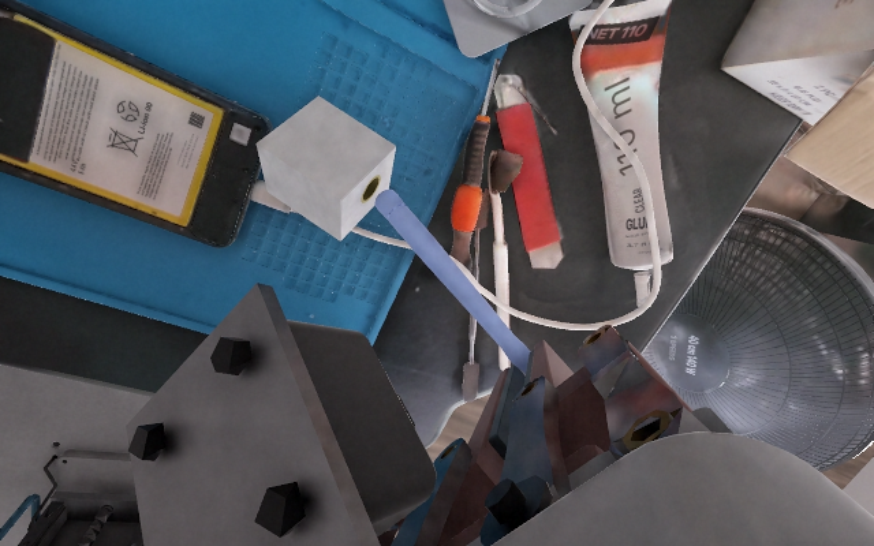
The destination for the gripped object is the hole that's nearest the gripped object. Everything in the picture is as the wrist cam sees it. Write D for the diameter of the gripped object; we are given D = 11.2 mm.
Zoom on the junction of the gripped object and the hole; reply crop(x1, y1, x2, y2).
crop(330, 150, 470, 290)
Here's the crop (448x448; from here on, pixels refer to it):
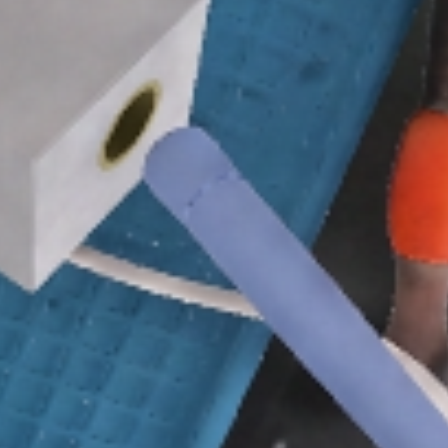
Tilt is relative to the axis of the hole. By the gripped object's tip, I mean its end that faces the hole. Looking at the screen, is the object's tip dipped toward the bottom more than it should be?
No
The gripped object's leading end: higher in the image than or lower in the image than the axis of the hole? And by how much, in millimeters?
0 mm
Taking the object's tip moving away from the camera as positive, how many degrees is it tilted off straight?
14°
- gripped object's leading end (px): (169, 150)
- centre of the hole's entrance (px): (130, 125)
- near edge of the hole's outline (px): (118, 118)
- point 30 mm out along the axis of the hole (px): (307, 242)
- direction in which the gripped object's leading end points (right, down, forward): [-0.62, -0.73, 0.30]
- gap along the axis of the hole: 7 mm
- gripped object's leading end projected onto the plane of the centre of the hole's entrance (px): (131, 124)
